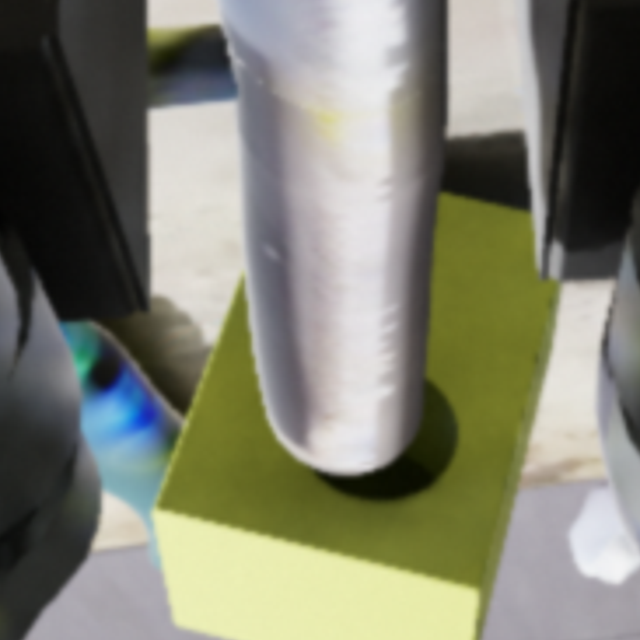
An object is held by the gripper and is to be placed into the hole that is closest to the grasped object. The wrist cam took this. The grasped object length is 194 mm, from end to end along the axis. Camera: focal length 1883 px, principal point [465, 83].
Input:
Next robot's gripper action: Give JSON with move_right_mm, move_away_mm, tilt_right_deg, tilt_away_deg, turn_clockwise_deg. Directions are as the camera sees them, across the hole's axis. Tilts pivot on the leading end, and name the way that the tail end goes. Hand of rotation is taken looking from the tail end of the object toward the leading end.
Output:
{"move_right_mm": 3.9, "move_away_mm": 5.5, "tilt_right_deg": 1, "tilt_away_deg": 9, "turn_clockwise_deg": 0}
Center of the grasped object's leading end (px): [345, 401]
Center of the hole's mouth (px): [377, 428]
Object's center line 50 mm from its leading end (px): [336, 222]
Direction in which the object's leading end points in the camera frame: [-0.04, 0.48, 0.88]
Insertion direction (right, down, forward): [-0.04, 0.61, 0.79]
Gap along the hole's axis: 17.5 mm
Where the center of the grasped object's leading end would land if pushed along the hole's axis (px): [346, 469]
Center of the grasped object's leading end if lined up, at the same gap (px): [378, 359]
